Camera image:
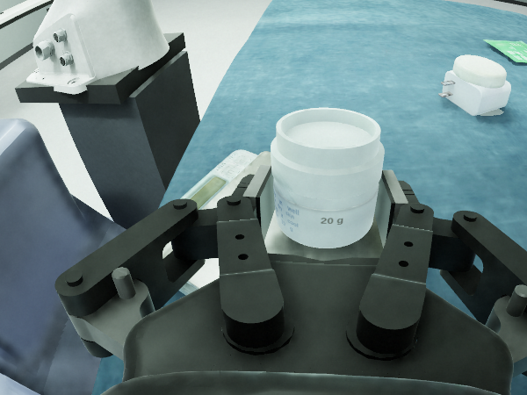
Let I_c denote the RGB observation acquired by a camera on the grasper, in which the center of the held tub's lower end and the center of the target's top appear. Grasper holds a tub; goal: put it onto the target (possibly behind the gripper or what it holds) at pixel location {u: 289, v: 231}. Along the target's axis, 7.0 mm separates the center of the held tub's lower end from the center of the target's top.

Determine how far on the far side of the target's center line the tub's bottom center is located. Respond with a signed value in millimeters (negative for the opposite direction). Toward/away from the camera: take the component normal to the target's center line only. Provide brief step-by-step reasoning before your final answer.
Bottom at (324, 217), target at (289, 231)
Gap along the axis ≈ 7.0 mm
Pushed straight on, it lands at (324, 226)
Its miss has a component of 3.9 px farther from the camera
Scale that way ≈ 1.52 px/mm
Offset = 3.9 / 1.52 = 2.6 mm
Answer: +2.6
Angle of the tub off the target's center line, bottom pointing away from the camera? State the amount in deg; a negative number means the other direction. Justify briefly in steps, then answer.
If it were straight, the tub would be seen about 41° from end-on
It's seen about 51° from end-on
Its top leans 51 - 41 = 10° farther from the camera, so its bottom points closer to the camera
Answer: -10
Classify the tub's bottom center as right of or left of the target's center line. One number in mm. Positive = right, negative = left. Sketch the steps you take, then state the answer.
Bottom at (324, 217), target at (289, 231)
Gap along the axis ≈ 7.0 mm
Pushed straight on, it lands at (324, 226)
Its miss has a component of 35.2 px right
Scale that way ≈ 1.98 px/mm
Offset = 35.2 / 1.98 = 17.8 mm
Answer: +17.8
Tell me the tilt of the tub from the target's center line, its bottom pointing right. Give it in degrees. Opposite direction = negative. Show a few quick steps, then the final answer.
Bottom at (324, 217)
30 mm back along its center line: (326, 164)
If it were straight, that would be at (325, 171)
The difference has a component of 1.7 px right
At about 2.27 px/mm, that's 1.7 / 2.27 = 0.7 mm
Its top leans asin(0.7 / 30) = 1° that way, so its bottom points left
Answer: -1
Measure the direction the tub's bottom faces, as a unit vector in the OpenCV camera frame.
[-0.03, 0.90, 0.43]
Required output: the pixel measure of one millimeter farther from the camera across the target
1.5
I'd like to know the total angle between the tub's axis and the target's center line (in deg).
10
